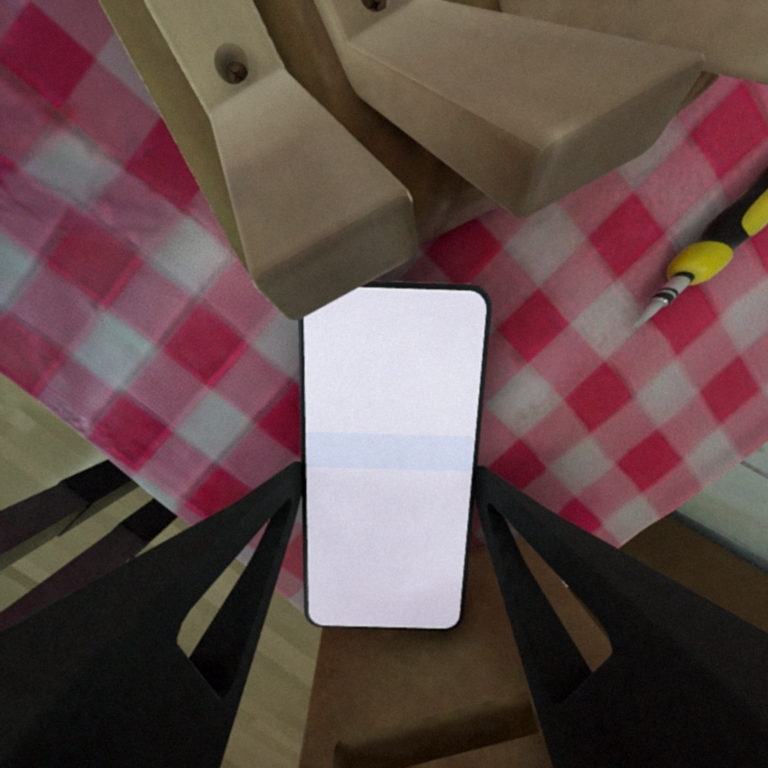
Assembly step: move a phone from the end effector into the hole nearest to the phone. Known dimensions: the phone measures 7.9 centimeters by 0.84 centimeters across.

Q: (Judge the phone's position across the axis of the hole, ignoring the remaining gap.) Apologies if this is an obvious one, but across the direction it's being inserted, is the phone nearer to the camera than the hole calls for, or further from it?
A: further

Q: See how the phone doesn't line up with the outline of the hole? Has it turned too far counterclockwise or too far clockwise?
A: clockwise

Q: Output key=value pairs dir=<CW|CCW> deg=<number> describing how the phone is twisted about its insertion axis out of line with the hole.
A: dir=CW deg=3

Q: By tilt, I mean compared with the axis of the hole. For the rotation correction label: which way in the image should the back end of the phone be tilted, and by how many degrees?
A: Left, 16°

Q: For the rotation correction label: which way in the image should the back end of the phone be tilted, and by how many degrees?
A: Left, 16°

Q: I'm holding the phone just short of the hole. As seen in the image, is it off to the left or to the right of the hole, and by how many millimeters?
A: To the left, 7.2 mm
